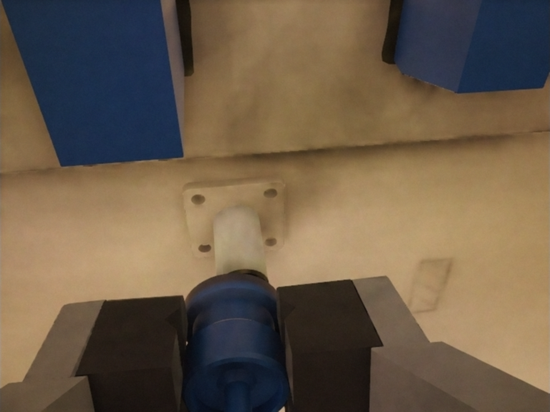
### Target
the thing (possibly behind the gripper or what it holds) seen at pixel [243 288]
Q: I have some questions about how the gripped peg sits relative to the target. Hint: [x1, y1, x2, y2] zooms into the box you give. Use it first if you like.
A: [70, 152, 330, 412]
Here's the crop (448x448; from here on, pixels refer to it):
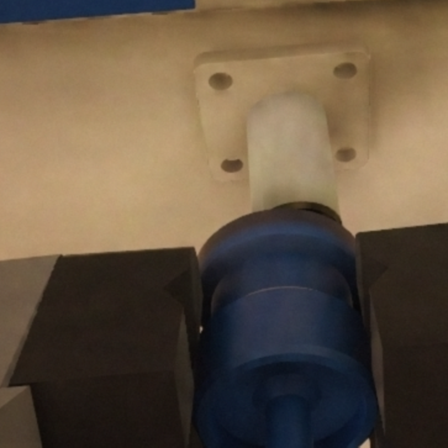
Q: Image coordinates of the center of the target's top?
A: (298, 235)
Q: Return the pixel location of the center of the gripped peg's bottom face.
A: (280, 272)
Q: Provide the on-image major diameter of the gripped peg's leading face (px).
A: 174
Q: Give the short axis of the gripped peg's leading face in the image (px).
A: 130
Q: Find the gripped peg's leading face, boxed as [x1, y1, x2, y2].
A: [192, 204, 365, 334]
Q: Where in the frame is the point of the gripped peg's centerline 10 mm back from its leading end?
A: (285, 364)
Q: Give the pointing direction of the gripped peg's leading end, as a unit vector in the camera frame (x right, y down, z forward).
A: [-0.10, -0.51, 0.85]
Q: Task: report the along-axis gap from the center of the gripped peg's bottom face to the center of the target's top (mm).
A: 6.7
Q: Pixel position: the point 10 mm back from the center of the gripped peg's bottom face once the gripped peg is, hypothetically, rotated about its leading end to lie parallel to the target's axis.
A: (289, 381)
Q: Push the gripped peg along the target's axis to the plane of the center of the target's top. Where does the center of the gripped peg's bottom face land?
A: (275, 210)
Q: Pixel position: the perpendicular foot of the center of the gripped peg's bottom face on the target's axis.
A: (304, 297)
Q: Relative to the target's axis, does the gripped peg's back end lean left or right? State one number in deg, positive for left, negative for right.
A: 1
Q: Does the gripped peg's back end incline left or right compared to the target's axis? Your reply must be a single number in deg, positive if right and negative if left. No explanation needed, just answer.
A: -1
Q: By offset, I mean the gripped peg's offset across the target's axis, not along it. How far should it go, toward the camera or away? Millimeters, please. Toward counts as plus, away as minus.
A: -4.0 mm
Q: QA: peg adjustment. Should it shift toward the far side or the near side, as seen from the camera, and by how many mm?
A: Far side, 4.0 mm
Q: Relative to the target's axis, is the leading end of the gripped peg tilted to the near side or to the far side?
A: far side
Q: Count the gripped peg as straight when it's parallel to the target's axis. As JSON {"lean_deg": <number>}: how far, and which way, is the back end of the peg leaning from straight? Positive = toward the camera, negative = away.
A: {"lean_deg": 13}
